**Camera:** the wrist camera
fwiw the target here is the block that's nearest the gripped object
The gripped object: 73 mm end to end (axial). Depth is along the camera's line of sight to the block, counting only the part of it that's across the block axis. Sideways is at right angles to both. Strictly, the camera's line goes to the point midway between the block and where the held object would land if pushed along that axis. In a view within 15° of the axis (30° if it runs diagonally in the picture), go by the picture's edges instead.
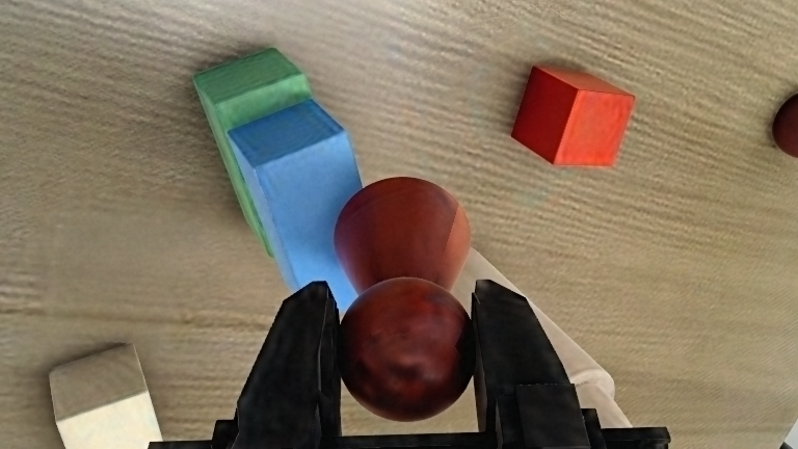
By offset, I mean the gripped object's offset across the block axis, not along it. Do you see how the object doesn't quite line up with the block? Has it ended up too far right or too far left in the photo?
It's ended up too far right.
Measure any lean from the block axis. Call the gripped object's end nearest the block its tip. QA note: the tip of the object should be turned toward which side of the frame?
Left
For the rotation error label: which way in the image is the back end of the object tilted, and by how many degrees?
Left, 18°
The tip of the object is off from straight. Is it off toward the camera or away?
away
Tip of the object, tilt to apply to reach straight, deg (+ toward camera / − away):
18°
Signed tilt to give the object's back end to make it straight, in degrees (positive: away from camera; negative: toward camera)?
+18°
